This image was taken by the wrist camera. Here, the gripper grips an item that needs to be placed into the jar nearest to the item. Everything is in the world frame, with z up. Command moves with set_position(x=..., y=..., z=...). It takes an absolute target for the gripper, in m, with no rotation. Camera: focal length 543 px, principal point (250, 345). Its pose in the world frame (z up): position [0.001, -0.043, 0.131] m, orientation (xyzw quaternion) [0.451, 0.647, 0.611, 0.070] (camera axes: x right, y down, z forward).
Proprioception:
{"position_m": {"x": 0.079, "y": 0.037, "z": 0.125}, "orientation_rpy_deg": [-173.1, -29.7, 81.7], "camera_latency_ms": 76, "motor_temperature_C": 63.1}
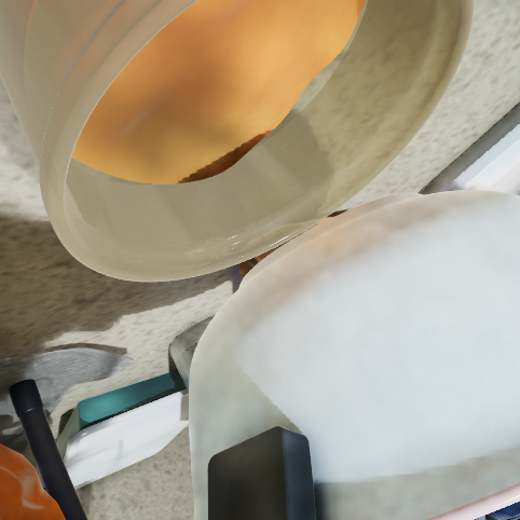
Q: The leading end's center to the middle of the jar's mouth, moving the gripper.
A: set_position(x=0.059, y=-0.001, z=0.114)
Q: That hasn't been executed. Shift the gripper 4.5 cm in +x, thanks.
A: set_position(x=0.124, y=0.037, z=0.125)
